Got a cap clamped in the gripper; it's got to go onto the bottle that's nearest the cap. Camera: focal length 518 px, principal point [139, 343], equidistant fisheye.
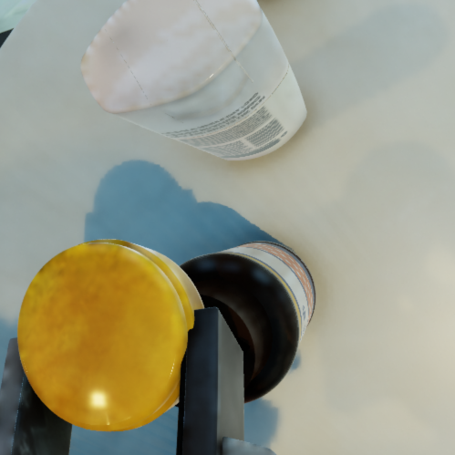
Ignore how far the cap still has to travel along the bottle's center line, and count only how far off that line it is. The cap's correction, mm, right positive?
11 mm

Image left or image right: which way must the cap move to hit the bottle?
Image right

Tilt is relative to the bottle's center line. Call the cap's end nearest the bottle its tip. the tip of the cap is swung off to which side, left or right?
right

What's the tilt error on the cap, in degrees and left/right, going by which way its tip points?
2° right

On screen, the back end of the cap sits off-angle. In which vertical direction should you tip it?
Down

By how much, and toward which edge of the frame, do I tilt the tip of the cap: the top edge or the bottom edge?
8° toward the top edge

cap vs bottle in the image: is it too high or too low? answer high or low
high

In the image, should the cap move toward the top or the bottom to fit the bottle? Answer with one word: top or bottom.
bottom

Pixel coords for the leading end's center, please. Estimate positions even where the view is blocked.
[124, 333]

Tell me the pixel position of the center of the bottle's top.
[194, 354]

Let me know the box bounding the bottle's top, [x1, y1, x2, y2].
[137, 293, 255, 412]

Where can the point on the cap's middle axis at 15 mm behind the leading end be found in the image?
[90, 338]

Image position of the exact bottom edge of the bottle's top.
[192, 412]

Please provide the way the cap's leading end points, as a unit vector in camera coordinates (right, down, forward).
[0.42, -0.08, 0.90]

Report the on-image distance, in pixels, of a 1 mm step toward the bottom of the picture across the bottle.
3.8

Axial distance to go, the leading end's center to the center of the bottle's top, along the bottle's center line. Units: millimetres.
19 mm

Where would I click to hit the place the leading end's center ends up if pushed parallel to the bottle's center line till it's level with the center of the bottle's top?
[154, 317]

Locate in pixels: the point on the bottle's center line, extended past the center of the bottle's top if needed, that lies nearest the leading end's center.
[170, 375]
